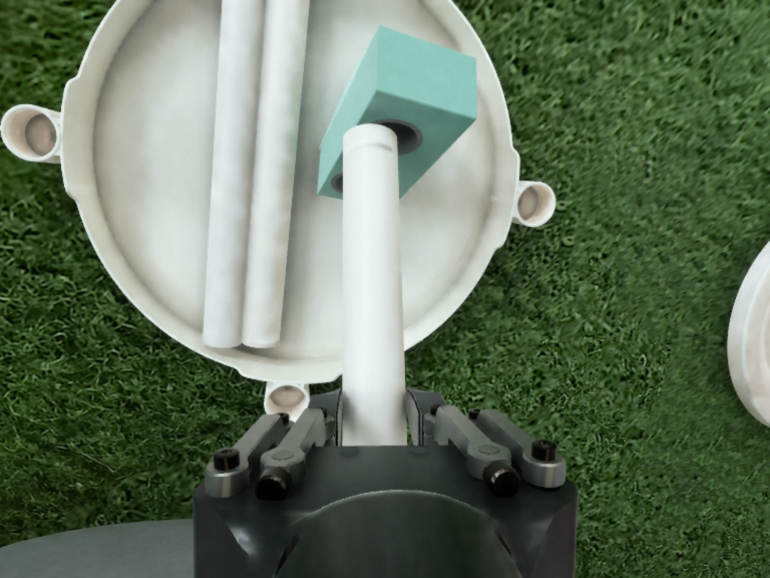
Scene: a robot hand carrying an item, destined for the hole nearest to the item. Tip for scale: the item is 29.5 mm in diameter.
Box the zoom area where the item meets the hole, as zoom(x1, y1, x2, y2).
zoom(210, 30, 500, 320)
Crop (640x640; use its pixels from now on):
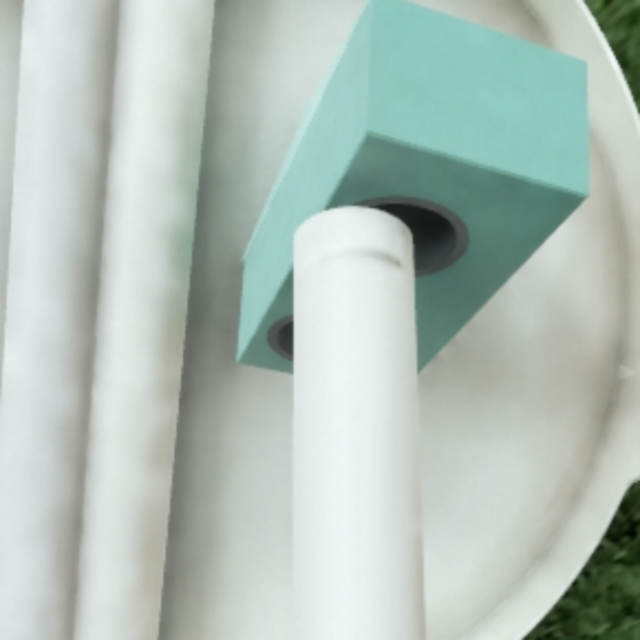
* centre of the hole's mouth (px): (398, 239)
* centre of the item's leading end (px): (353, 241)
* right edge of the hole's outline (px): (457, 242)
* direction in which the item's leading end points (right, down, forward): [-0.02, -0.96, 0.27]
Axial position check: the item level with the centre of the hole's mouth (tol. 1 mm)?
no
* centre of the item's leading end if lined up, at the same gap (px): (397, 260)
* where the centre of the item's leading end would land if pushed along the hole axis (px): (354, 219)
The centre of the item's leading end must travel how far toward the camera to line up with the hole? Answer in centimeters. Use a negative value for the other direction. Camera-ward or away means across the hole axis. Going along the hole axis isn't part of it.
-0.75
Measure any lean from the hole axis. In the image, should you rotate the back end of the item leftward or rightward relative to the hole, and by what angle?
Leftward, 3.3°
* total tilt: 3.3°
